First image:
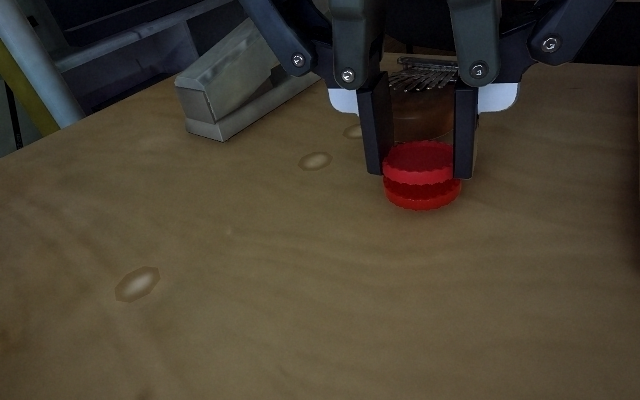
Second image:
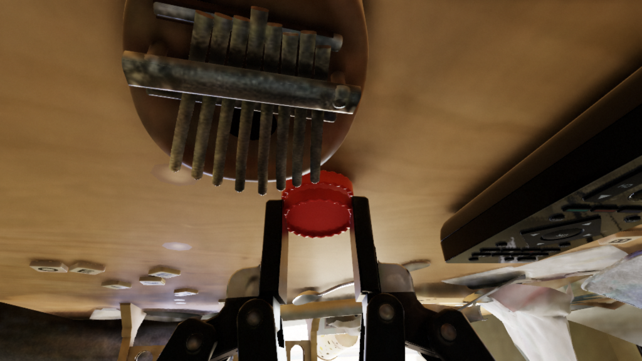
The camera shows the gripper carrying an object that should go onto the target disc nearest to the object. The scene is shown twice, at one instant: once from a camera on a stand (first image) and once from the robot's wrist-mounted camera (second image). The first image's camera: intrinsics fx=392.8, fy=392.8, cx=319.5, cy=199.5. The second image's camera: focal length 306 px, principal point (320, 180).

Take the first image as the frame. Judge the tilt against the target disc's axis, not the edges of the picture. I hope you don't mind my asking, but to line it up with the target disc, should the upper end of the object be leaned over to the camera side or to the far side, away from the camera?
Camera side

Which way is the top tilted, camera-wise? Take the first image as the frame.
Away from the camera.

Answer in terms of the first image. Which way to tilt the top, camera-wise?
Toward the camera.
